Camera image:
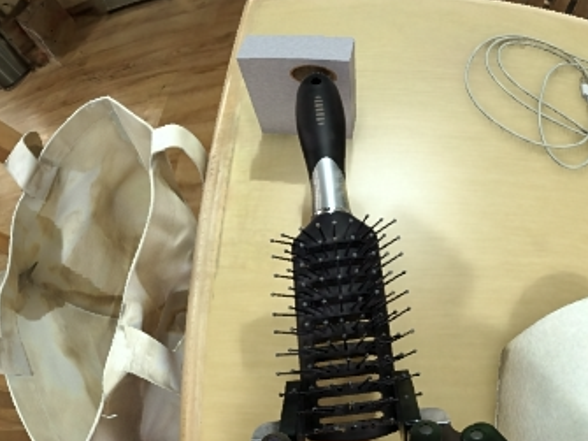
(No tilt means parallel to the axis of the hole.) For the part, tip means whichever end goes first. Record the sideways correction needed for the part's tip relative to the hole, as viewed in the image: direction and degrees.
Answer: Right, 15.2°
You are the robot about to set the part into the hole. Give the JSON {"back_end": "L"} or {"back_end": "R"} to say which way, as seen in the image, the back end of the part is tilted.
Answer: {"back_end": "R"}
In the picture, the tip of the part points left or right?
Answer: left
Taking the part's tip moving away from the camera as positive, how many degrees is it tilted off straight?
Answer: 4.6°
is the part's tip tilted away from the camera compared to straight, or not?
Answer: yes
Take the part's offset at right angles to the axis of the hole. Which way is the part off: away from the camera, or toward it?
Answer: toward
